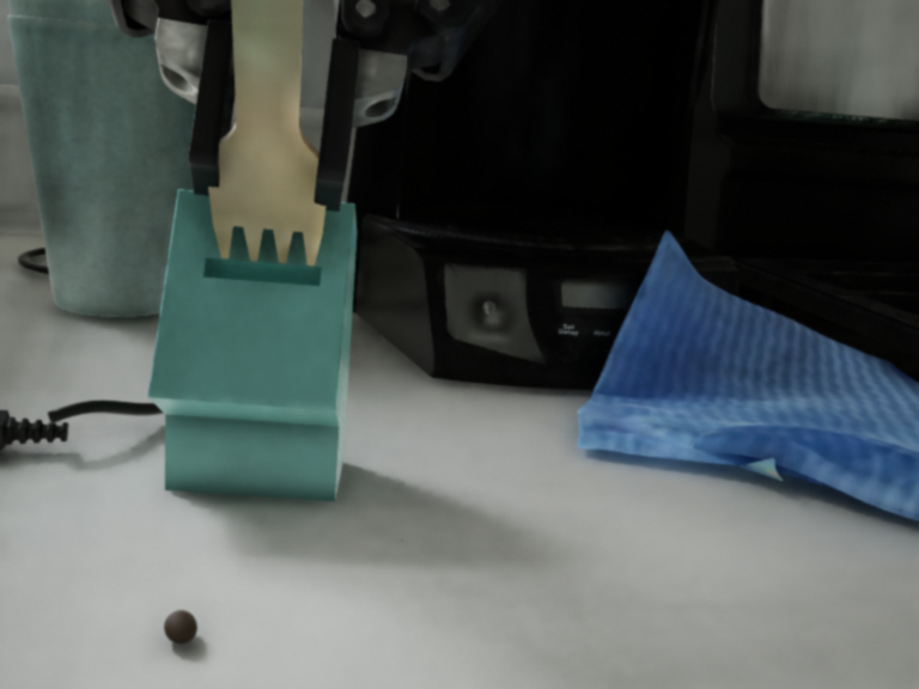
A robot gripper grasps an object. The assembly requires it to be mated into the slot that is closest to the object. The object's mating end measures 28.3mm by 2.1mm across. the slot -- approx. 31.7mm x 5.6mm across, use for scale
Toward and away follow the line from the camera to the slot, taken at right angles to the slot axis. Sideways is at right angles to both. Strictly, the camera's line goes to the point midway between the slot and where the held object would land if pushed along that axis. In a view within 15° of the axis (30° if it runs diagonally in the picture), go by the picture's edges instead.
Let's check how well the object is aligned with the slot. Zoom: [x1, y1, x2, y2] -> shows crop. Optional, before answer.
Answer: [70, 0, 490, 420]
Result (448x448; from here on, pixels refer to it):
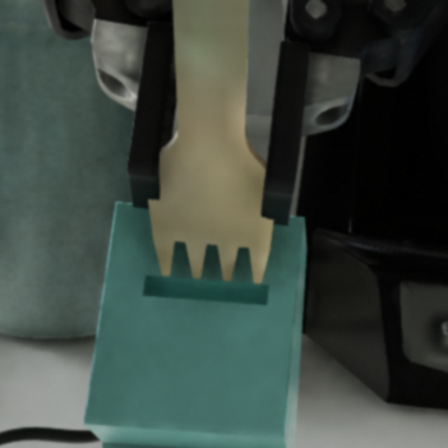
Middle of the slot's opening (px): (206,290)
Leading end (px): (212,276)
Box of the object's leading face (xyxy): [161, 268, 262, 283]
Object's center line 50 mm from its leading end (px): (212,134)
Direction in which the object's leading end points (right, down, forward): [-0.16, 0.54, 0.83]
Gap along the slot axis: 5 mm
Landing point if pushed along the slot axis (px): (214,283)
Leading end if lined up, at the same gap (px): (203,283)
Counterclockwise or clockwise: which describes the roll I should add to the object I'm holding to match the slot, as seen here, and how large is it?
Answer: Clockwise, 2°.
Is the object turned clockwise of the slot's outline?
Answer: No.
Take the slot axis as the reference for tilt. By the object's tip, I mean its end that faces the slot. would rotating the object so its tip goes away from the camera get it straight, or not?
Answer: yes
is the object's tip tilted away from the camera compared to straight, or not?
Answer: no
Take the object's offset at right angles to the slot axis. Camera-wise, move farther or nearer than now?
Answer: Nearer
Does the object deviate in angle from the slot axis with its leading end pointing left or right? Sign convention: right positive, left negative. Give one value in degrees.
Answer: -11
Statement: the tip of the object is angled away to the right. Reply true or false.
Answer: false
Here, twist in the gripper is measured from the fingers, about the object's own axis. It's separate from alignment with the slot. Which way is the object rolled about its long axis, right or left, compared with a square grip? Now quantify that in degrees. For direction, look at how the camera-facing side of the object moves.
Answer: Right, 1°
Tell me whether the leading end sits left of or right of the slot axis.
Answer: Right
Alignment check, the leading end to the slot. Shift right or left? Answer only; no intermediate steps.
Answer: Left
